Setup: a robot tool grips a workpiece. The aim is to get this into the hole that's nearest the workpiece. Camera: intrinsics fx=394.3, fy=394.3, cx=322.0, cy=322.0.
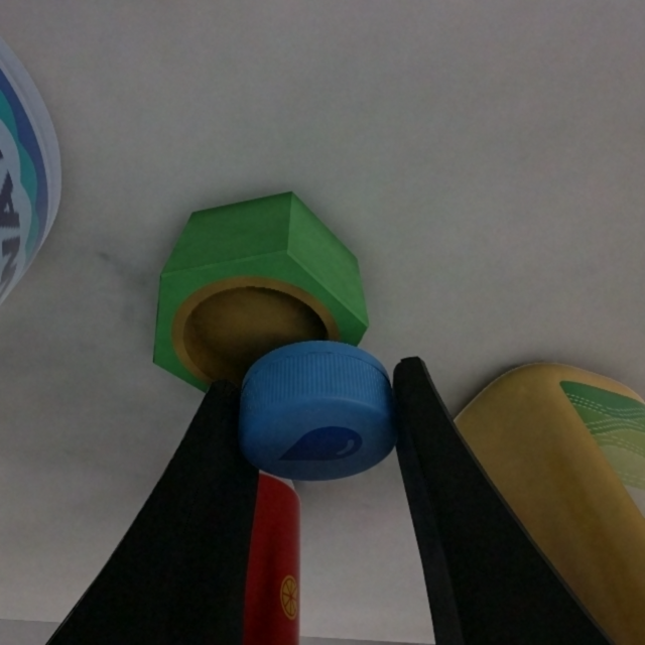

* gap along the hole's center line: 9.1 mm
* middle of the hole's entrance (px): (257, 345)
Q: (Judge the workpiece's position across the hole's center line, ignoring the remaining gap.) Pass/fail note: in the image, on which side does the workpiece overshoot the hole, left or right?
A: Right
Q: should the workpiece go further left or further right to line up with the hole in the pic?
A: further left
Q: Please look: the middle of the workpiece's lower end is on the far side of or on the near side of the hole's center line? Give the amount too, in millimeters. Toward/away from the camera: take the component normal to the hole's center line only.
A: 3.9 mm to the far side
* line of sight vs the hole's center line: 44°
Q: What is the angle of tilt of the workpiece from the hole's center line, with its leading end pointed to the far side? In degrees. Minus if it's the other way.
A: -2
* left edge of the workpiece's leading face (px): (242, 389)
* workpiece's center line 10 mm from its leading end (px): (318, 432)
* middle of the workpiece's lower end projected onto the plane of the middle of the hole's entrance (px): (315, 361)
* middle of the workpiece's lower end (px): (316, 391)
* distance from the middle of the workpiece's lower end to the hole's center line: 14.0 mm
